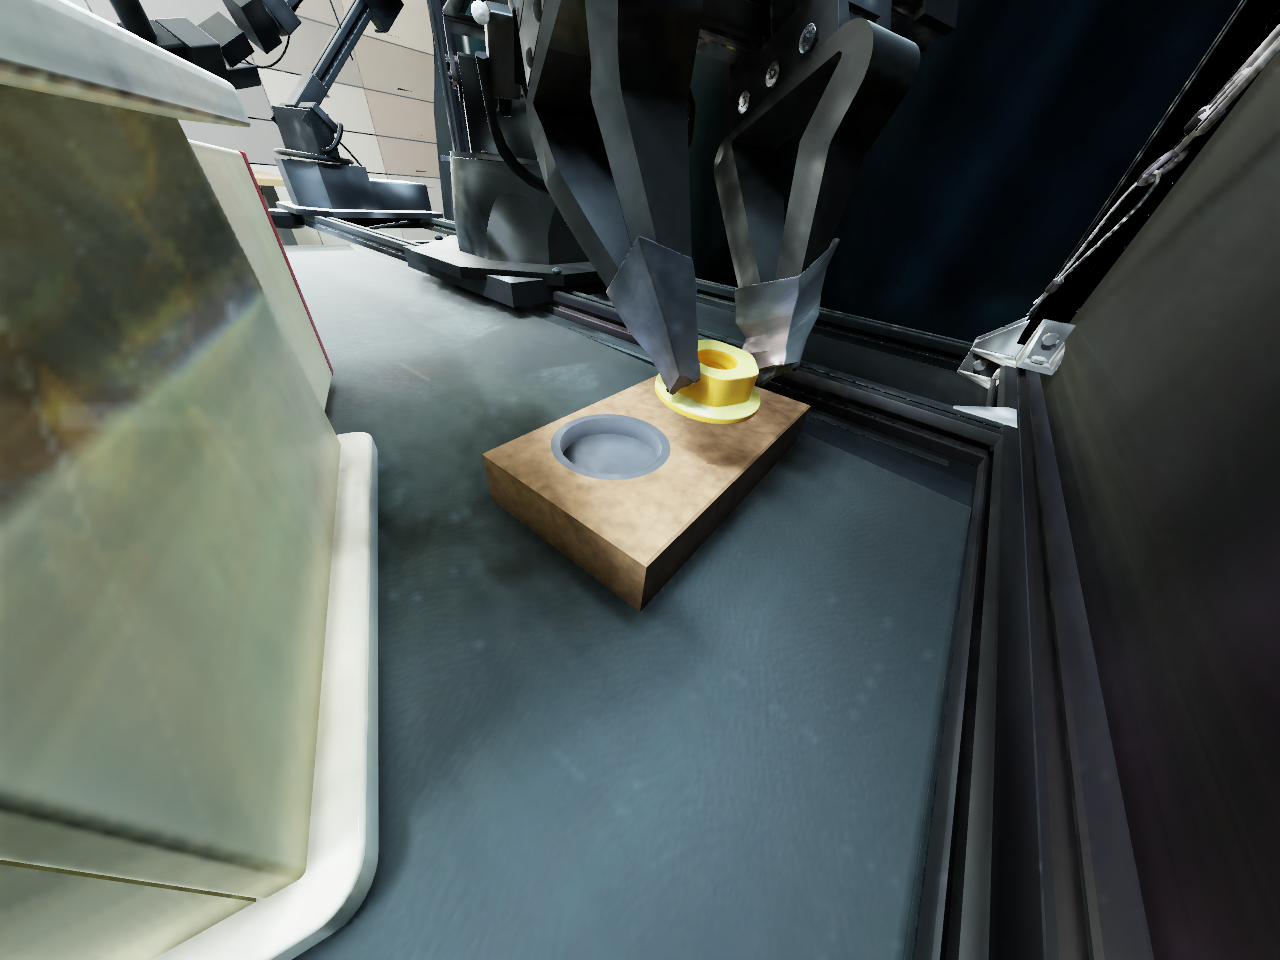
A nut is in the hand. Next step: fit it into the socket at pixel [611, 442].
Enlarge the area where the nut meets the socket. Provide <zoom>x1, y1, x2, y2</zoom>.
<zoom>490, 240, 960, 710</zoom>
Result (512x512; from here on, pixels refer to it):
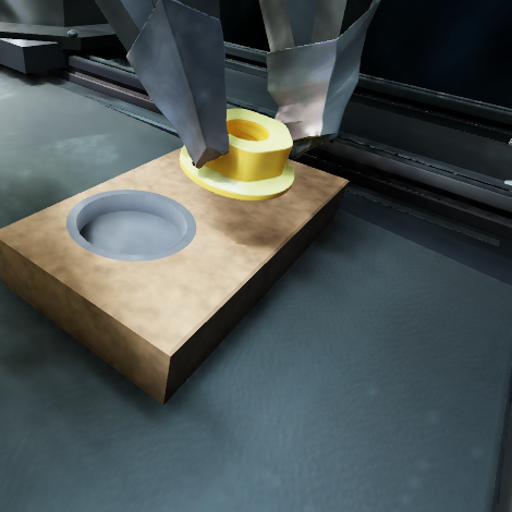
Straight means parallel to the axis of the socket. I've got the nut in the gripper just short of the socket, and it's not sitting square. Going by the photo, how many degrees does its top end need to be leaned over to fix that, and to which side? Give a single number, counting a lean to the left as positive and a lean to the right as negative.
3°
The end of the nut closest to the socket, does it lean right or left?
It leans left.
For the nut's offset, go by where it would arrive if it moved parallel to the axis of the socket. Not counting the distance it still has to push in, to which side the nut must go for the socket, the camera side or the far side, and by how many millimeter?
To the far side, 2.5 mm.
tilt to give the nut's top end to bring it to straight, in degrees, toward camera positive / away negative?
-5°
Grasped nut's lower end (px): [235, 168]
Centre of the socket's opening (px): [132, 221]
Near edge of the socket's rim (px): [122, 254]
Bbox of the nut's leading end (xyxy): [179, 141, 291, 202]
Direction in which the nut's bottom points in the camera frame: [-0.13, 0.72, 0.68]
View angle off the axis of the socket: 57°
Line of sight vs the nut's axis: 62°
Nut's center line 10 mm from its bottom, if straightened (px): [242, 136]
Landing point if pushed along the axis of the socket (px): [221, 236]
